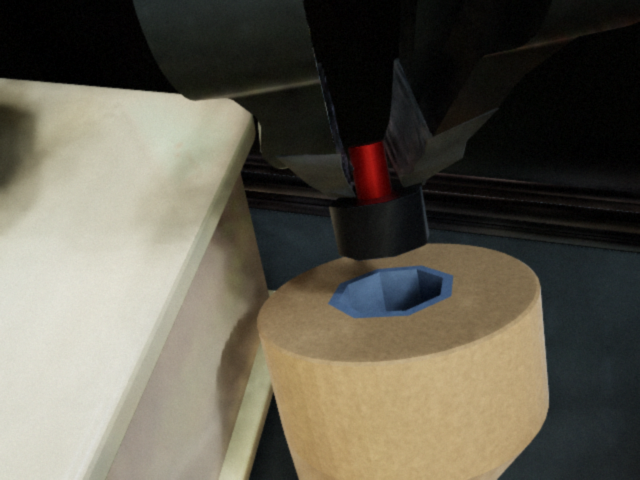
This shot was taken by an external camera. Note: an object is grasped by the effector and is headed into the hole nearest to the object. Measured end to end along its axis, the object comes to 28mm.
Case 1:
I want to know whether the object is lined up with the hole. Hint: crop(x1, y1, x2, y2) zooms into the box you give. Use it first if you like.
crop(250, 130, 490, 370)
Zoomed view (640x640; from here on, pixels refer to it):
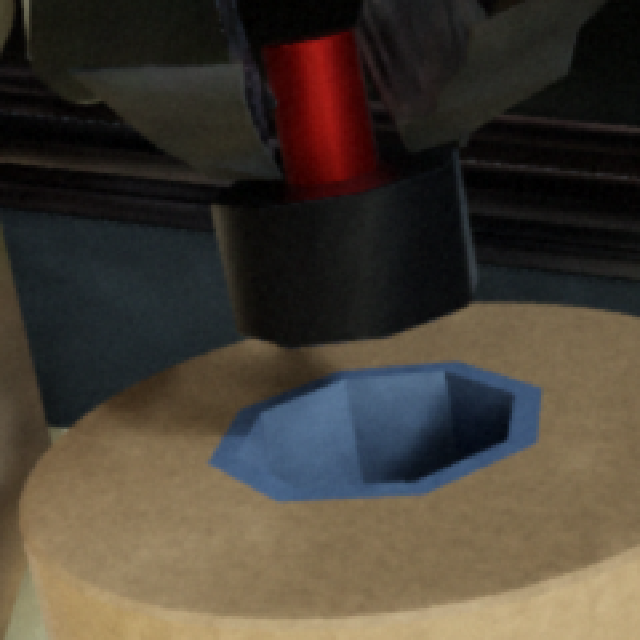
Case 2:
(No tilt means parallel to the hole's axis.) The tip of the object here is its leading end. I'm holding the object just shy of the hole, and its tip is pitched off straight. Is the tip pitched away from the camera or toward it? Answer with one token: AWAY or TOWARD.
TOWARD
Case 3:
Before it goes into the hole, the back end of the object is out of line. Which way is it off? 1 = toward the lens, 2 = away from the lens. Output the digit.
2
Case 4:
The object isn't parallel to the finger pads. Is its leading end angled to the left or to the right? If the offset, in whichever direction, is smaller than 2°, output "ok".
ok
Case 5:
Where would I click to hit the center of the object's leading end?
(358, 307)
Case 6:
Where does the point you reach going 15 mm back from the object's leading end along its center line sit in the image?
(332, 167)
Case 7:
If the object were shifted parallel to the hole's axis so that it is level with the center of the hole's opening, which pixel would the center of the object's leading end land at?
(377, 418)
